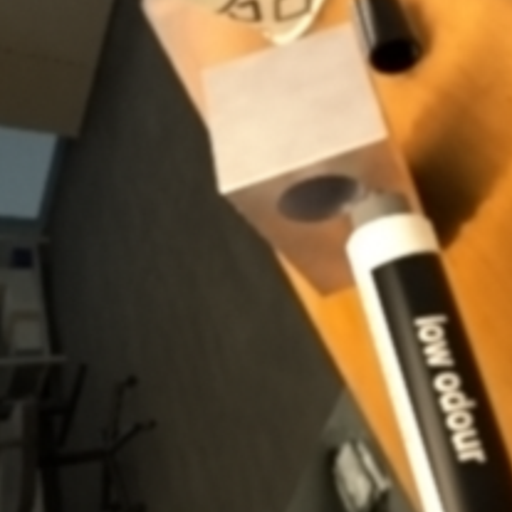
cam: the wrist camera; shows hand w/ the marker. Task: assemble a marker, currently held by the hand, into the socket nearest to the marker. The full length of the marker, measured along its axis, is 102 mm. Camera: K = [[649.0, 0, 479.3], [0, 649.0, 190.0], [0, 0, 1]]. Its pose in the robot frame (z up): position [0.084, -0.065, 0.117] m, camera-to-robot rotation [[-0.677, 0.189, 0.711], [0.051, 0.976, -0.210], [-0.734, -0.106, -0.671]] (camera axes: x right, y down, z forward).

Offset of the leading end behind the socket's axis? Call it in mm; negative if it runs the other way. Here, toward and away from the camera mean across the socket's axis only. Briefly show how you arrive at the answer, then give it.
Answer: Leading end at [374, 190], socket at [321, 199]
Gap along the axis ≈ 2.6 mm
Pushed straight in, it lands at [372, 180]
Its miss has a component of 5.4 px toward the viewer
Scale that way ≈ 2.4 px/mm
Offset = 5.4 / 2.4 = 2.3 mm
Answer: -2.3

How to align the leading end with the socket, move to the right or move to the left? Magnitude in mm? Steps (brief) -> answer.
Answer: Leading end at [374, 190], socket at [321, 199]
Gap along the axis ≈ 2.6 mm
Pushed straight in, it lands at [372, 180]
Its miss has a component of 53.7 px to the right
Scale that way ≈ 4.54 px/mm
Offset = 53.7 / 4.54 = 11.8 mm
Answer: 11.8 mm left

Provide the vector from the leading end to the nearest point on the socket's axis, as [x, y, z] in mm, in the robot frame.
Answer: [8.1, 3.6, 8.0]

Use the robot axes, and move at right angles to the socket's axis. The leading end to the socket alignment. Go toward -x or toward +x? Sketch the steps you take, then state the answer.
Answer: Move to the right ≈ -11.8 mm, along [-0.55, -0.25, -0.80]
Move away from the viewer ≈ 2.2 mm, along [0.73, 0.33, -0.60]
x: -11.8 × -0.55 + 2.2 × 0.73 = 8.1 mm
Answer: +x

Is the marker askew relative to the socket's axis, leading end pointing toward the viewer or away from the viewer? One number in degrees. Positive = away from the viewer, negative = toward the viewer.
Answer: -7

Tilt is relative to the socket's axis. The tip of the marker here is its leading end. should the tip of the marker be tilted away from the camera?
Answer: yes

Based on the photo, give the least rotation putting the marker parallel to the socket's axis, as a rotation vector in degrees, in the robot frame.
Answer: [5, 2, 5]
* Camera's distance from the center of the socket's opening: 15.0 cm
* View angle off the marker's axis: 65 degrees
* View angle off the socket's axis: 58 degrees
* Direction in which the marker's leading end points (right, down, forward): [-0.34, -0.86, 0.37]
